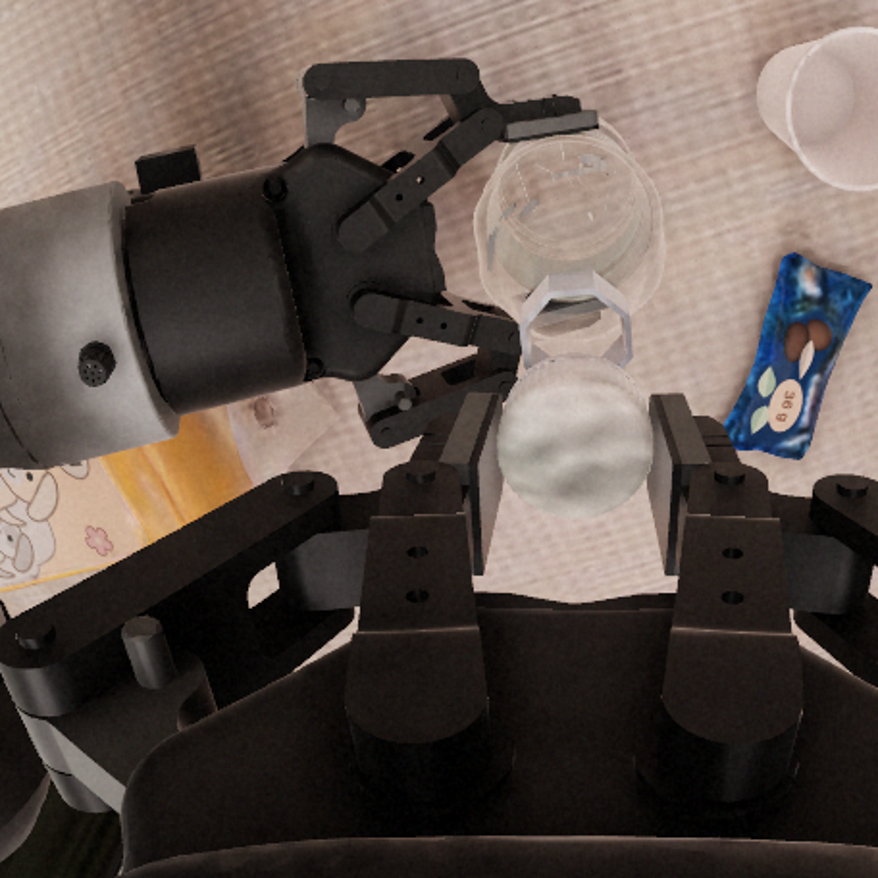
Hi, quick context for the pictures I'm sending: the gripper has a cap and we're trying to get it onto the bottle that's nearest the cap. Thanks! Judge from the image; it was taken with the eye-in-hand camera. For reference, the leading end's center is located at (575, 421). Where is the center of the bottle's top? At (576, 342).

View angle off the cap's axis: 21.6°
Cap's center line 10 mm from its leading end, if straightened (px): (576, 444)
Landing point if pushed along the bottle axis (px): (574, 403)

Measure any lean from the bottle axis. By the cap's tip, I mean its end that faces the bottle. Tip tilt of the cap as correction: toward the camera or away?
As correction, the tip should be tilted 7.0° toward the camera.

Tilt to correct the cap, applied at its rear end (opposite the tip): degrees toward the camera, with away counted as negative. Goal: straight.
-7.0°

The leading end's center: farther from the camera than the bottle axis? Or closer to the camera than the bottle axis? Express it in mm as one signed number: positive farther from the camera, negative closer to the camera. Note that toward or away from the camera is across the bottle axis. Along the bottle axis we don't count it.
15.0

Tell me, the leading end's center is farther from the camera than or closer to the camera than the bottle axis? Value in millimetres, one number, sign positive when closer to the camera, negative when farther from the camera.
-15.0
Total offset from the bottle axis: 15.1 mm
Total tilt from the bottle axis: 7.0°
